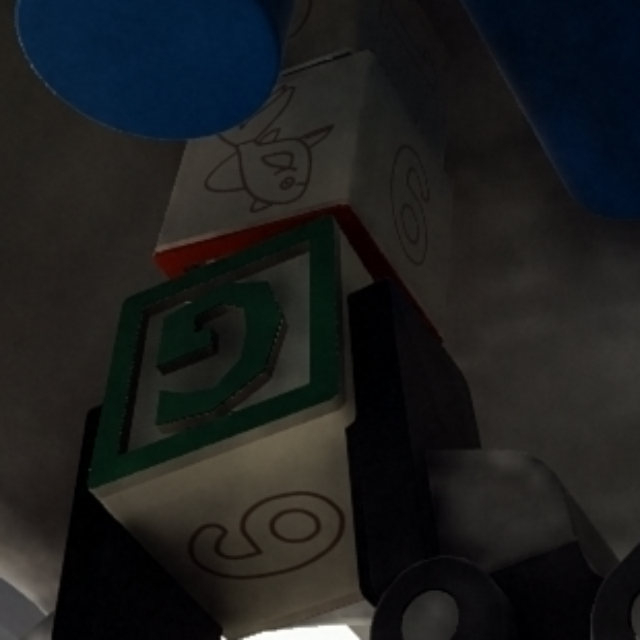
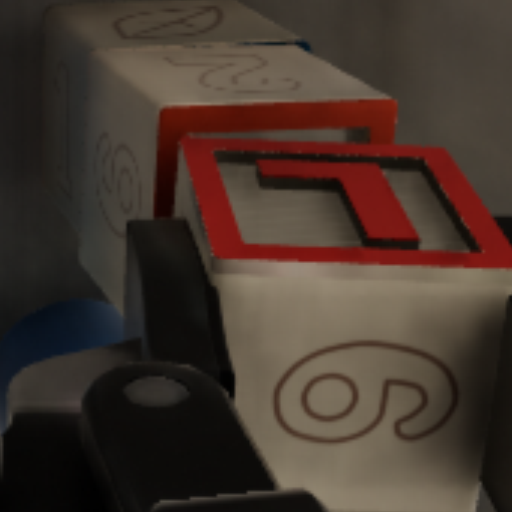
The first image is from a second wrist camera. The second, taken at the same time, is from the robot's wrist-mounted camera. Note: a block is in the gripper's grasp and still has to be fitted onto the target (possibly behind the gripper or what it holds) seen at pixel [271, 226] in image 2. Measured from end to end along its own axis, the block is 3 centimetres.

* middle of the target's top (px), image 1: [299, 303]
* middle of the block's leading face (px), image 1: [282, 336]
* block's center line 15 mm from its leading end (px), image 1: [281, 425]
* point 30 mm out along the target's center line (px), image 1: [263, 513]
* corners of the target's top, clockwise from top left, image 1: [147, 257], [347, 205], [446, 347], [260, 384]
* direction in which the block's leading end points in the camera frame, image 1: [-0.02, -0.52, 0.85]
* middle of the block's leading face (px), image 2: [296, 260]
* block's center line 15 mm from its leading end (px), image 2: [320, 325]
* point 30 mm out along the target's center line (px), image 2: [384, 326]
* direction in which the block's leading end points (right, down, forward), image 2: [-0.01, -0.42, 0.91]
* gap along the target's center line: 6.6 mm
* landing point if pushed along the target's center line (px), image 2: [274, 241]
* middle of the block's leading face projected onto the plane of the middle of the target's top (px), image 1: [289, 295]

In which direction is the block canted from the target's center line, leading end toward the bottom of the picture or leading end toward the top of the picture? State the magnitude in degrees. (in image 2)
6° up

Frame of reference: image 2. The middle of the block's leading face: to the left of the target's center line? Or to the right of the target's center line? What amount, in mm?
0.5 mm right

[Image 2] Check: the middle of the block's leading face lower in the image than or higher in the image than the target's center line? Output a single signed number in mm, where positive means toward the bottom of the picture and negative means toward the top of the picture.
1.9

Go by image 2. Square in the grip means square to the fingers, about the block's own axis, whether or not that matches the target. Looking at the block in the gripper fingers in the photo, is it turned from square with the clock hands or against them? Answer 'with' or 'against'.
with

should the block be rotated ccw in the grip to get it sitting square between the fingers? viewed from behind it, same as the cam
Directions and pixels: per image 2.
yes

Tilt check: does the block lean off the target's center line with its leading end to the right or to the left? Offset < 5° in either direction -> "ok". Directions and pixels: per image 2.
right

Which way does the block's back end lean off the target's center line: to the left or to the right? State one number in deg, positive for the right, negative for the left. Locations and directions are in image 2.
-13

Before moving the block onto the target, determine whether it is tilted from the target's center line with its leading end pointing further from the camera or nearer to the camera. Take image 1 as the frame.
further

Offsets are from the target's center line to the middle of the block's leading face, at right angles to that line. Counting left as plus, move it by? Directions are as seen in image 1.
-1.5 mm

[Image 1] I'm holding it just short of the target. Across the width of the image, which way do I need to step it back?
To the right.
